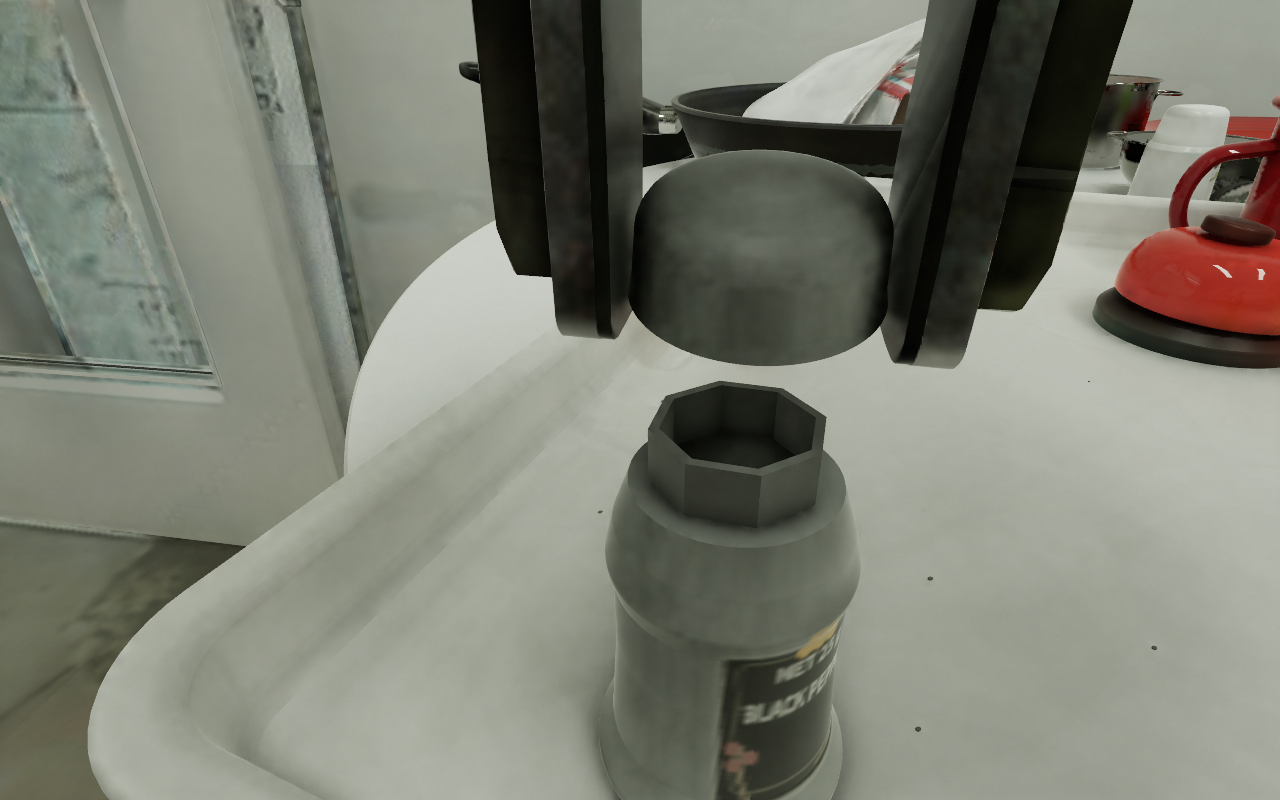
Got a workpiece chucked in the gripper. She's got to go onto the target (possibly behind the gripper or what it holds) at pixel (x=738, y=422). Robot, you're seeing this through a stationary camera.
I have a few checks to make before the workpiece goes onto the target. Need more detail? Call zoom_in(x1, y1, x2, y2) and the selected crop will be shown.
zoom_in(470, 120, 1020, 670)
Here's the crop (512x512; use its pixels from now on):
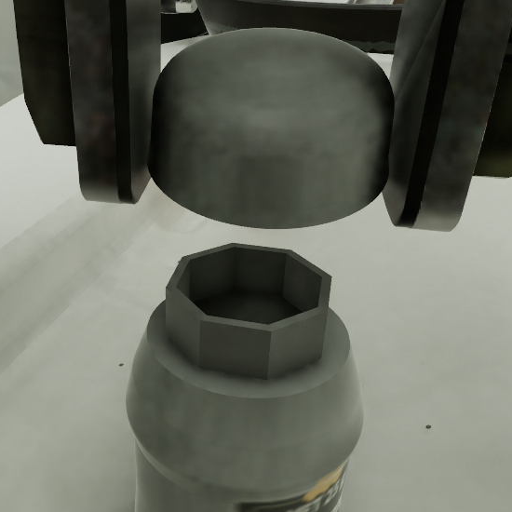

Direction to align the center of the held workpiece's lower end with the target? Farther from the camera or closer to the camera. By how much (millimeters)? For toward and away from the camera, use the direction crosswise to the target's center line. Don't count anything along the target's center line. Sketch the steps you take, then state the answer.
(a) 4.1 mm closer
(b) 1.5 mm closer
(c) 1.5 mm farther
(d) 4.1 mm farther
Bottom at (265, 155), target at (249, 281)
Gap along the axis ≈ 20.4 mm
Pushed straight on, it lands at (256, 287)
Its miss has a component of 5.2 px closer to the camera
Scale that way ≈ 3.53 px/mm
Offset = 5.2 / 3.53 = 1.5 mm
=> c

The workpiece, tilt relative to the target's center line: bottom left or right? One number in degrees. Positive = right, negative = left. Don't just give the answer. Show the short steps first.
Bottom at (265, 155)
10 mm back along its center line: (272, 83)
If it were straight, that would be at (271, 77)
The difference has a component of 1.3 px right
At about 8.31 px/mm, that's 1.3 / 8.31 = 0.2 mm
Its back end leans asin(0.2 / 10) = 1° that way, so its bottom points left
=> -1

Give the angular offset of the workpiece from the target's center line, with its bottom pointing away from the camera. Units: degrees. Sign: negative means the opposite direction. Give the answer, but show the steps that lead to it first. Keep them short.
Bottom at (265, 155)
10 mm back along its center line: (272, 83)
If it were straight, that would be at (271, 77)
The difference has a component of 4.1 px closer to the camera
At about 2.02 px/mm, that's 4.1 / 2.02 = 2.0 mm
Its back end leans asin(2.0 / 10) = 12° that way, so its bottom points farther from the camera
=> 12

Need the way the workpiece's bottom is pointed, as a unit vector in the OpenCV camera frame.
[0.03, 0.75, 0.66]
